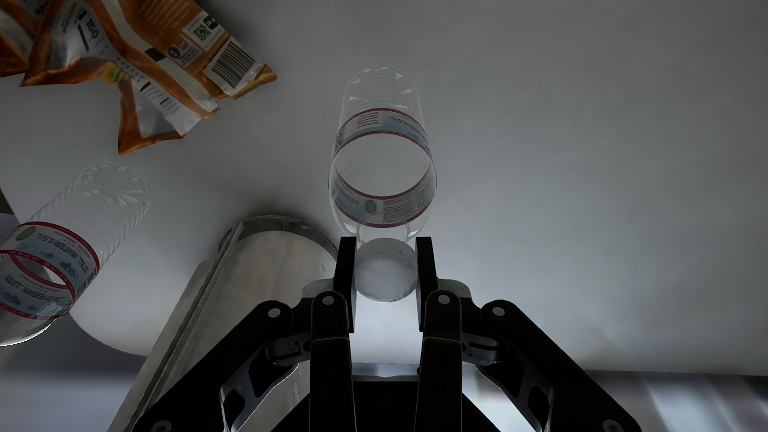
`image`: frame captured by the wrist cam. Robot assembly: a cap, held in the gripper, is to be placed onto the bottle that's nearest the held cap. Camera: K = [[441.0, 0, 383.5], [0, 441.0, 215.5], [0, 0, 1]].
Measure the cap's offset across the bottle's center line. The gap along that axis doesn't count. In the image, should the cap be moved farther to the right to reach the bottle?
No

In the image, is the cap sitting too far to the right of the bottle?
Yes

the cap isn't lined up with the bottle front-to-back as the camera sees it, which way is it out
forward, toward the camera

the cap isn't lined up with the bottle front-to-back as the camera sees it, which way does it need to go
back, away from the camera
